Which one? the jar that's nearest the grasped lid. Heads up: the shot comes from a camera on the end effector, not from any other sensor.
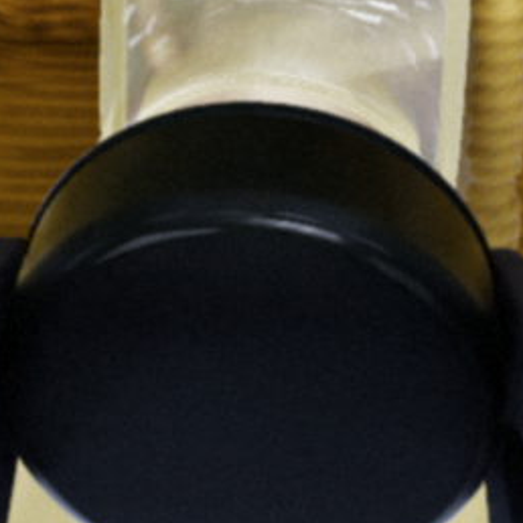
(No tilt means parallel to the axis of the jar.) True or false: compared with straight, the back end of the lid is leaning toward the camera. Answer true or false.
false
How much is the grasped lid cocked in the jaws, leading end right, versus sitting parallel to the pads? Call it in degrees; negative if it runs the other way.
3
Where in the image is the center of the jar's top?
(267, 232)
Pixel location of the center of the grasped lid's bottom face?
(258, 297)
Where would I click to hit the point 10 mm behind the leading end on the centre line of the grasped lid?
(249, 383)
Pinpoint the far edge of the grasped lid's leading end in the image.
(240, 464)
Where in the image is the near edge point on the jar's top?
(285, 64)
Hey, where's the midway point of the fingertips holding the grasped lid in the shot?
(254, 294)
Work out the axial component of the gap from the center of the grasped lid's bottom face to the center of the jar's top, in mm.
10
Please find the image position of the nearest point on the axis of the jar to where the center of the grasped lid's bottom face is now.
(260, 295)
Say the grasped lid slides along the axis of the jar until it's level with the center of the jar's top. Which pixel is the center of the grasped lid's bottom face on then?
(265, 234)
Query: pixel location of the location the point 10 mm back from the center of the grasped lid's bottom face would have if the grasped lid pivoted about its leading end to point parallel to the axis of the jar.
(249, 376)
